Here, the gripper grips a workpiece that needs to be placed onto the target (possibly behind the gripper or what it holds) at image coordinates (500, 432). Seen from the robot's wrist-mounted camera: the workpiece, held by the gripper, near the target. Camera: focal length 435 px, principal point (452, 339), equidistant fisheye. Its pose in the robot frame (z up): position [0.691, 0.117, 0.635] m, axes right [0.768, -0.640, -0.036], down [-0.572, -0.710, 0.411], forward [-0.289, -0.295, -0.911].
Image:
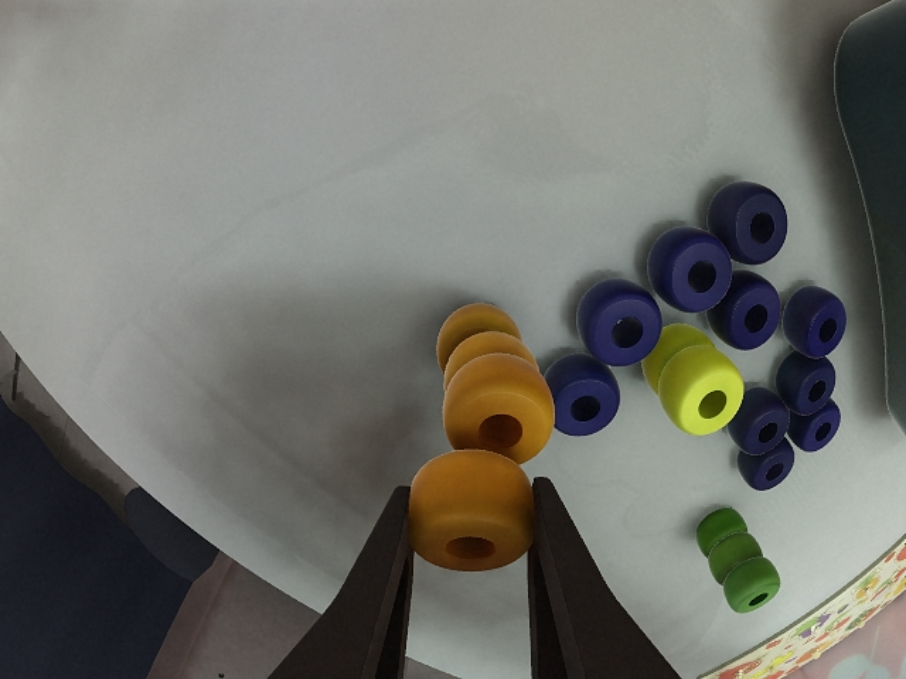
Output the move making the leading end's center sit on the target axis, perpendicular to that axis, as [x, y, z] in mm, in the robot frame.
[10.4, 2.0, 0.0]
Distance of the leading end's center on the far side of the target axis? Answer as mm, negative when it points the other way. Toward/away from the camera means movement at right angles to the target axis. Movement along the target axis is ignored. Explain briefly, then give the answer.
Leading end at (471, 480), target at (500, 432)
Gap along the axis ≈ 8.3 mm
Pushed straight on, it lands at (471, 458)
Its miss has a component of 24.2 px further from the camera
Scale that way ≈ 3.17 px/mm
Offset = 24.2 / 3.17 = 7.6 mm
So: 7.6
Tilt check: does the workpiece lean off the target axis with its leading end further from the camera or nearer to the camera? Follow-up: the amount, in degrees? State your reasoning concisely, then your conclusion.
If it were straight, the workpiece would be seen about 43° from end-on
It's seen about 53° from end-on
Its back end leans 53 - 43 = 10° further from the camera, so its leading end points nearer to the camera
So: Nearer, 10 degrees
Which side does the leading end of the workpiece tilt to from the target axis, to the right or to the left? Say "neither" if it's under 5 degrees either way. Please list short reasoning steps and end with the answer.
Leading end at (471, 480)
10 mm back along its center line: (470, 516)
If it were straight, that would be at (471, 511)
The difference has a component of 0.8 px to the left
At about 4.58 px/mm, that's 0.8 / 4.58 = 0.2 mm
Its back end leans asin(0.2 / 10) = 1° that way, so its leading end points to the right
So: neither
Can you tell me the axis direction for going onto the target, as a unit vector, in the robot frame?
[0.00, 0.00, -1.00]
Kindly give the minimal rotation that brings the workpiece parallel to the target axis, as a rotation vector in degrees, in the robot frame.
[-7, 7, 0]
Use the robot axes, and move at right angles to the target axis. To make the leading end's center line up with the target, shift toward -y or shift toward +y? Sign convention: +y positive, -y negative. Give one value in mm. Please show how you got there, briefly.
Move to the right ≈ 7.3 mm, along [0.81, -0.58, 0.00]
Move further from the camera ≈ -7.6 mm, along [-0.58, -0.81, 0.00]
y: 7.3 × -0.58 + -7.6 × -0.81 = 1.9 mm
So: 1.9
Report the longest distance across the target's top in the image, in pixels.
103 px
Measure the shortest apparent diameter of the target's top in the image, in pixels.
82 px
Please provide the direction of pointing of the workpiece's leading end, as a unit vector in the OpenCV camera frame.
[0.04, -0.56, 0.83]
